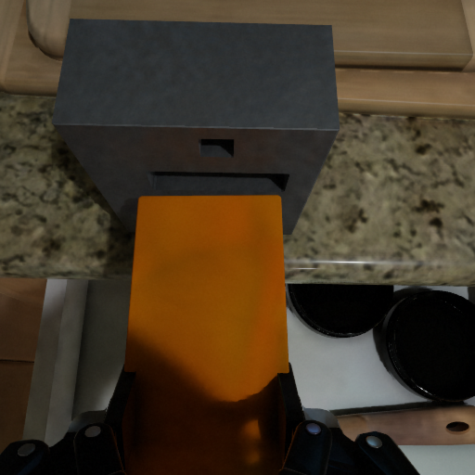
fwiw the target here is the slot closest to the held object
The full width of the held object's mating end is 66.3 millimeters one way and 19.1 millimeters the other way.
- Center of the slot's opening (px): (218, 182)
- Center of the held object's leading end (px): (210, 201)
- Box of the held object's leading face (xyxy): [138, 193, 281, 208]
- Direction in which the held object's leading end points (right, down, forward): [-0.01, -0.96, 0.29]
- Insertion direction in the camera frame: [0.01, -0.95, 0.31]
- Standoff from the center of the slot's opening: 10.8 mm
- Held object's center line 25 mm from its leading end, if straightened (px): (209, 251)
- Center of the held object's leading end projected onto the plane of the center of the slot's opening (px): (211, 181)
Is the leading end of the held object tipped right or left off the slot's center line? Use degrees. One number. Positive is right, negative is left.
-1
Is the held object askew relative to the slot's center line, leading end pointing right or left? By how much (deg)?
1° left
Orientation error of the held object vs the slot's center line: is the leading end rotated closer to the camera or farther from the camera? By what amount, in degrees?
2° closer
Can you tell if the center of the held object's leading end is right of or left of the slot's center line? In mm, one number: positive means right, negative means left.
-3.3
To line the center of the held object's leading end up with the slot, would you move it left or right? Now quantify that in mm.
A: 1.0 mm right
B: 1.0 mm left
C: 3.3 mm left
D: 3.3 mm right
D
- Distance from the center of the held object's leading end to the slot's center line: 3.4 mm
